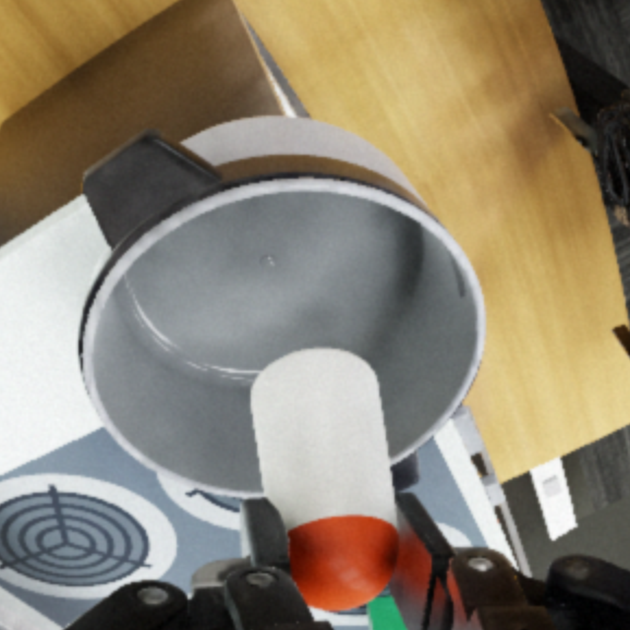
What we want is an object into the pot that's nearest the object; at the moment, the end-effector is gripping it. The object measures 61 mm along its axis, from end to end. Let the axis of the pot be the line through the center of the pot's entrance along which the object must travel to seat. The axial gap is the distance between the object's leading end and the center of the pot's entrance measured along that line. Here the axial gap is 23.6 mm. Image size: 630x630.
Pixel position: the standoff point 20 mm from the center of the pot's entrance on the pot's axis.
[298, 417]

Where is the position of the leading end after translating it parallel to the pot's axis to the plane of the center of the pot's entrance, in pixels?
[300, 329]

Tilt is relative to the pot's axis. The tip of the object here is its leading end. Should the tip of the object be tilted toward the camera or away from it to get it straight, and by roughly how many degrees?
Away from the camera, 8°

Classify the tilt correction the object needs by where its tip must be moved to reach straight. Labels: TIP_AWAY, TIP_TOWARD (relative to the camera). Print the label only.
TIP_AWAY

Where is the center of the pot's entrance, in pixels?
[290, 369]

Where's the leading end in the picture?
[313, 385]

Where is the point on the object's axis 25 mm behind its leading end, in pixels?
[324, 466]

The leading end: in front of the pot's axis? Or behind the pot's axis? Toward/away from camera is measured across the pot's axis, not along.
In front

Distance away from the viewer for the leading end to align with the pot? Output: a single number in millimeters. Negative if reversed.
14.4

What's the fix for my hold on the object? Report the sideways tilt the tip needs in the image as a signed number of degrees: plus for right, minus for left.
-2°

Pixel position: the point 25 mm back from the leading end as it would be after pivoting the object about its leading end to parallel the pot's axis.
[327, 457]
